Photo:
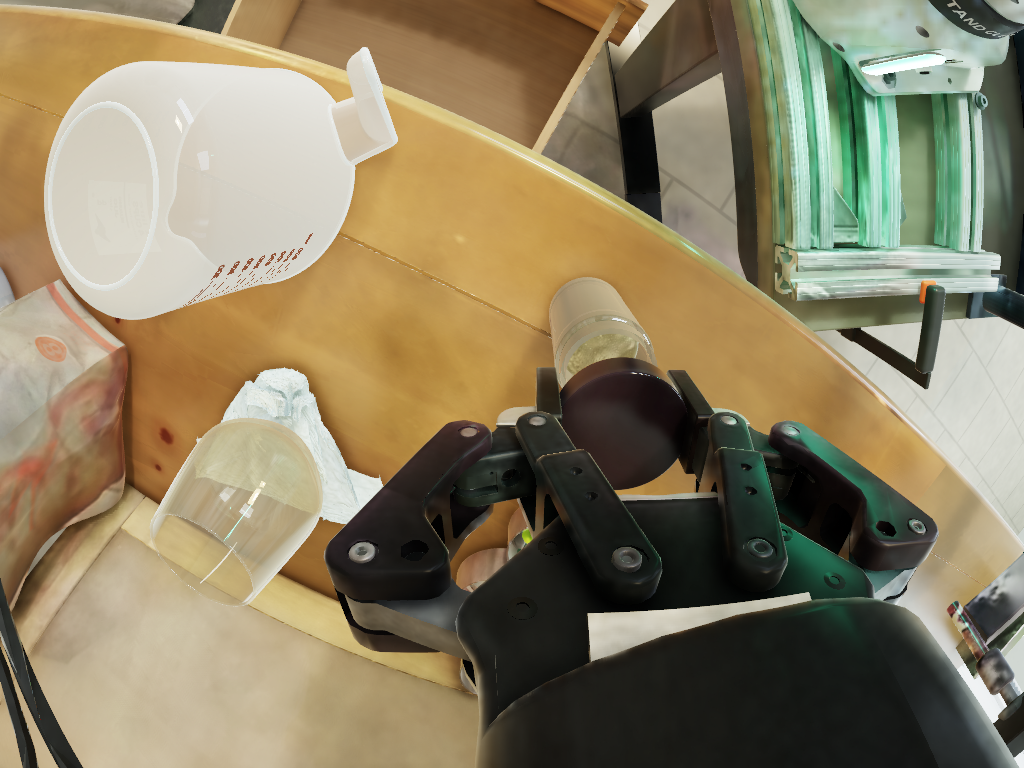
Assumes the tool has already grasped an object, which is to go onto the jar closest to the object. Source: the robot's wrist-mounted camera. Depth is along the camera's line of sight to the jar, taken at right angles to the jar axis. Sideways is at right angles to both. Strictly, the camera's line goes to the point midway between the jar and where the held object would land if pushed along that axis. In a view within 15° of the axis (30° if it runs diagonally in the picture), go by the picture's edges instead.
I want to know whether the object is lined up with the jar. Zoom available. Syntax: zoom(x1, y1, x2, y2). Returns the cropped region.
zoom(490, 330, 720, 560)
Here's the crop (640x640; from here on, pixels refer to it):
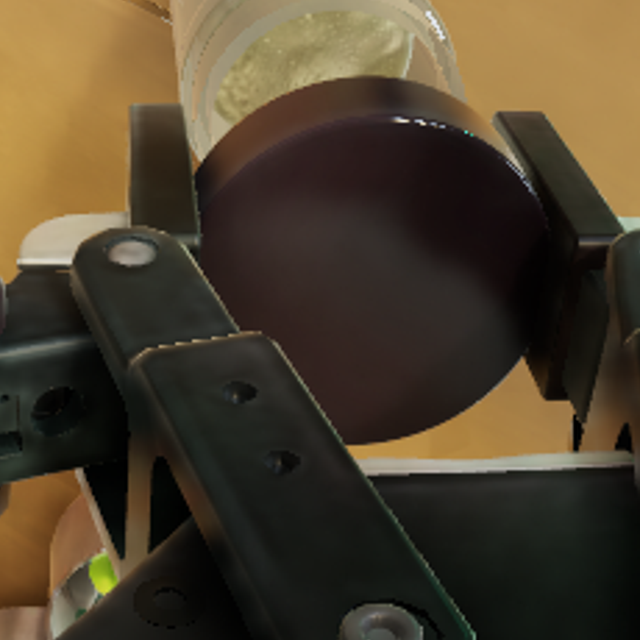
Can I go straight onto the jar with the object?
No. Move the object 2.4 mm right and 2.7 mm to the near side. Then guide it straight on.
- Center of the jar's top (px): [333, 127]
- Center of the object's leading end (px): [354, 243]
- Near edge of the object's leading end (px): [298, 86]
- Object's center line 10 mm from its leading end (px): [367, 286]
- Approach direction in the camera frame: [0.04, -0.42, 0.91]
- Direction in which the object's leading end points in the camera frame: [0.04, -0.42, 0.91]
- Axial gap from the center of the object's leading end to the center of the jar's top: 27.1 mm
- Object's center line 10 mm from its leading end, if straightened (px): [368, 286]
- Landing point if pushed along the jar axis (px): [323, 149]
